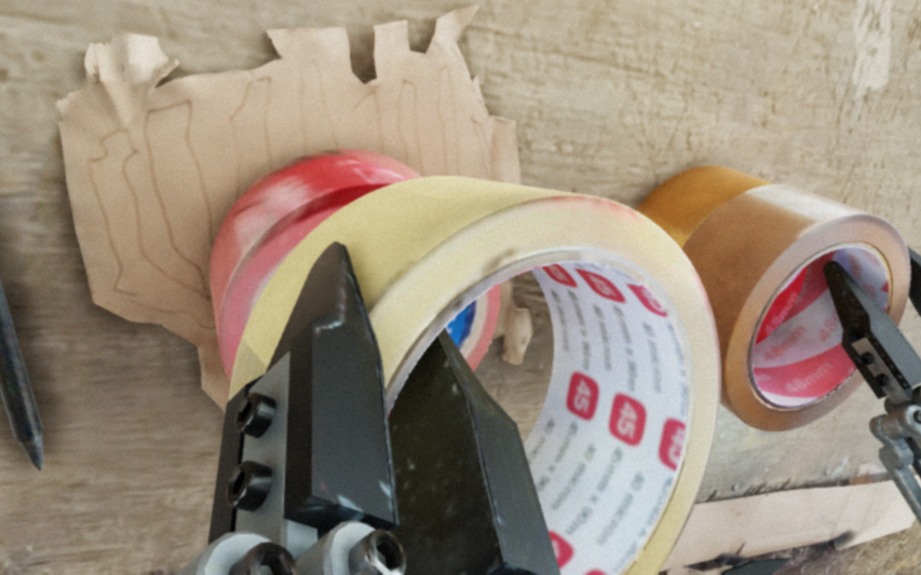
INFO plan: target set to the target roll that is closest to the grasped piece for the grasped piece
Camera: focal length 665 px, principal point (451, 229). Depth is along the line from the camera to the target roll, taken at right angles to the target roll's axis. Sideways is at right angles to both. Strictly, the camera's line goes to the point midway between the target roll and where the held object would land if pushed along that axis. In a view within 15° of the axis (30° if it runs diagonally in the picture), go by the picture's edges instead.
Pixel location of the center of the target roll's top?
(371, 322)
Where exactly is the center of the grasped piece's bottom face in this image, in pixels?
(435, 376)
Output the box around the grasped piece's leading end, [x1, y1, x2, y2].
[229, 177, 587, 570]
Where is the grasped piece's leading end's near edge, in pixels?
(331, 213)
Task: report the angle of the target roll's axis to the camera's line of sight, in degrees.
32.4°
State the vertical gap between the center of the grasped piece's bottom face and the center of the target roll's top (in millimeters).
69.4 mm
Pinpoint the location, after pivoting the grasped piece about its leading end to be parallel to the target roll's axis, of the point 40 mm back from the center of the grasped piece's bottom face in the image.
(506, 484)
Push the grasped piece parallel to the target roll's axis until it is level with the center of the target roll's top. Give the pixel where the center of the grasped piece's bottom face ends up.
(363, 267)
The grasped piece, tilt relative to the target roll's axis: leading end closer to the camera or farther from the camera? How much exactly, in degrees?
farther, 5.6°
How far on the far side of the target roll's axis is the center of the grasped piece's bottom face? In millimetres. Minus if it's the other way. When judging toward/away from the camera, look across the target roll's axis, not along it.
-20.3
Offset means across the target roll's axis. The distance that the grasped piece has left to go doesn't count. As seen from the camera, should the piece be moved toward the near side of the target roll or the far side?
far
